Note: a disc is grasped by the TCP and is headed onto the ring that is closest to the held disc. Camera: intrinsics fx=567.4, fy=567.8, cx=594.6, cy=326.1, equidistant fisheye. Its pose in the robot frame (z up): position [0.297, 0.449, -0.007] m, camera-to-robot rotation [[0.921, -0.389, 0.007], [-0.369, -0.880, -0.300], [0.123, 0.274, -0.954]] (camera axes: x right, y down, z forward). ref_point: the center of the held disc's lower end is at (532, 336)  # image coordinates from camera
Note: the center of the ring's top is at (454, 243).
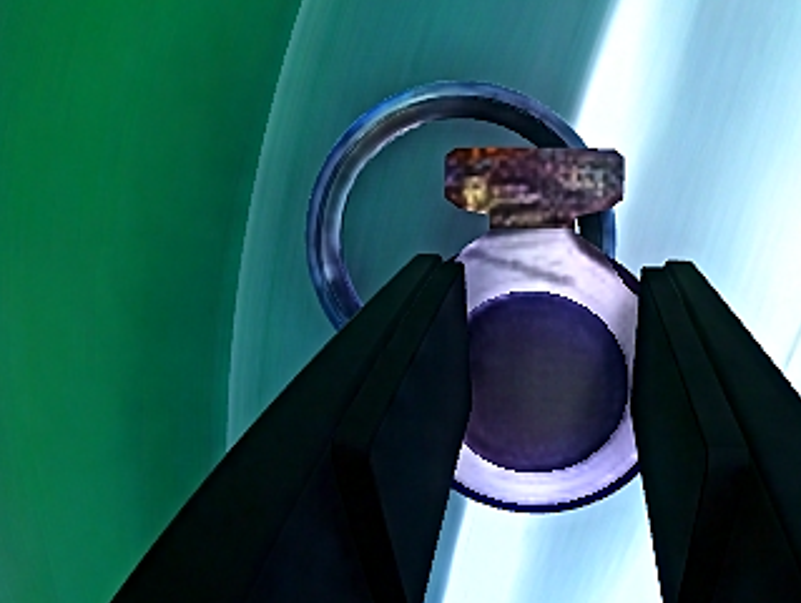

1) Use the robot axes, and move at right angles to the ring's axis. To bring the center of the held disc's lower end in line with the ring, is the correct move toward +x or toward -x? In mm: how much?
-x, 5.6 mm
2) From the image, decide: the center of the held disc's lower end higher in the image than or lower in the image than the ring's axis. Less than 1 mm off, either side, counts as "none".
Lower
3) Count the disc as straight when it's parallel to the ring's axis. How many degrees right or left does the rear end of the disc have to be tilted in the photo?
4° right.
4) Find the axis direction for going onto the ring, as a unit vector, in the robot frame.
[0.00, 0.00, -1.00]
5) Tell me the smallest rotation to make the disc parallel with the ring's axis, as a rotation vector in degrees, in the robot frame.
[4, 3, 0]
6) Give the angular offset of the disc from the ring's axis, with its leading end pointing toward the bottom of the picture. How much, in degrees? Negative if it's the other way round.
2
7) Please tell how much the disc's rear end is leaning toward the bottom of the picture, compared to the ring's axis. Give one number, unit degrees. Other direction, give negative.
-2
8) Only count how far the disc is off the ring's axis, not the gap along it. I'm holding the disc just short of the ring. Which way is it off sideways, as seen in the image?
Right.
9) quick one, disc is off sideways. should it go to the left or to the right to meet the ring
to the left
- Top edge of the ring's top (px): (451, 79)
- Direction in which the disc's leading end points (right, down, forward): [-0.05, -0.24, 0.97]
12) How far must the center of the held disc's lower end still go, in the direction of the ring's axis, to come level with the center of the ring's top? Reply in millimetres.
Hard to tell when looking along the axis: about 0 to 10 mm. A side view would settle it.
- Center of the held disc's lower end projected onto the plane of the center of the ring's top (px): (532, 326)
